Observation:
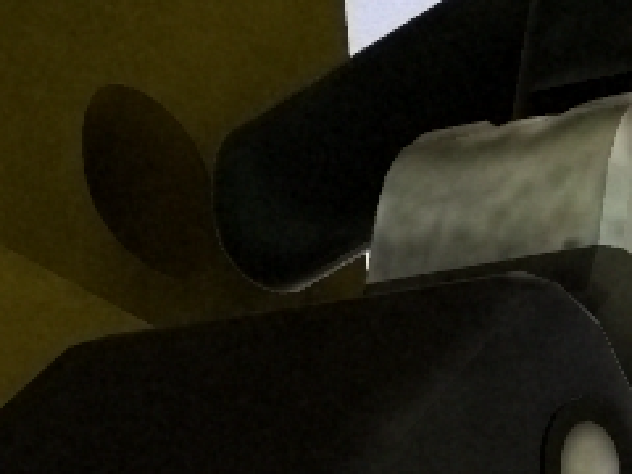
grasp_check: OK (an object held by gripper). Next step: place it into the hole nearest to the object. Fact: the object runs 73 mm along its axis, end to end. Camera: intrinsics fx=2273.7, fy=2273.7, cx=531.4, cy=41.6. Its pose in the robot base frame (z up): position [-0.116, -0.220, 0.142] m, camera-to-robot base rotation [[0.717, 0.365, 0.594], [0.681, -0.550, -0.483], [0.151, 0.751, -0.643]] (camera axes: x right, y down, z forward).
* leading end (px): (248, 219)
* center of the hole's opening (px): (151, 180)
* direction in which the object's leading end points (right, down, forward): [-0.77, 0.47, 0.44]
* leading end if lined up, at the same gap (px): (198, 147)
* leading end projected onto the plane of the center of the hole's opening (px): (201, 250)

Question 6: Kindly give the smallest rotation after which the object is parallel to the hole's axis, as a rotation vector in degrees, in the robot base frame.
[-3, 0, 0]

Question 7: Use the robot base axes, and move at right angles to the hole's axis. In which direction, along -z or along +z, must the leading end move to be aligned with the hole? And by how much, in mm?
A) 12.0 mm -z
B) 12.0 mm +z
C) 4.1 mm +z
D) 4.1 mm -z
D

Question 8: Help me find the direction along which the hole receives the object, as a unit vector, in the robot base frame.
[-0.12, -0.99, 0.00]

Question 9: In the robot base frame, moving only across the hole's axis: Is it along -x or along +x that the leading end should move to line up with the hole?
-x

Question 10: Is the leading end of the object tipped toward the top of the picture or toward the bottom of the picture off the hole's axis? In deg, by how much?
2° up

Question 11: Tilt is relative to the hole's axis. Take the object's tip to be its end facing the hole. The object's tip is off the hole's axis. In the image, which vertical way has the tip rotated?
Up

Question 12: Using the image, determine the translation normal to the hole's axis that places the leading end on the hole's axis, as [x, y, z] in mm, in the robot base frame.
[-4.5, 0.5, -4.1]

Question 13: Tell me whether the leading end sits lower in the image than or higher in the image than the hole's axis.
lower

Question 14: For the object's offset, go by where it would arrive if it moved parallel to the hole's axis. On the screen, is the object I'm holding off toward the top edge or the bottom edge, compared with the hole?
bottom

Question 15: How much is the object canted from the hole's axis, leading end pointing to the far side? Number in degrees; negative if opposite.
2

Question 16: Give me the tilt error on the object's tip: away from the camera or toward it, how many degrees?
Away from the camera, 2°

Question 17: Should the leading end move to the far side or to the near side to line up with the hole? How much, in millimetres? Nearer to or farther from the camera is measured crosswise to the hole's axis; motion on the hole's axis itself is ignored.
0.1 mm to the near side
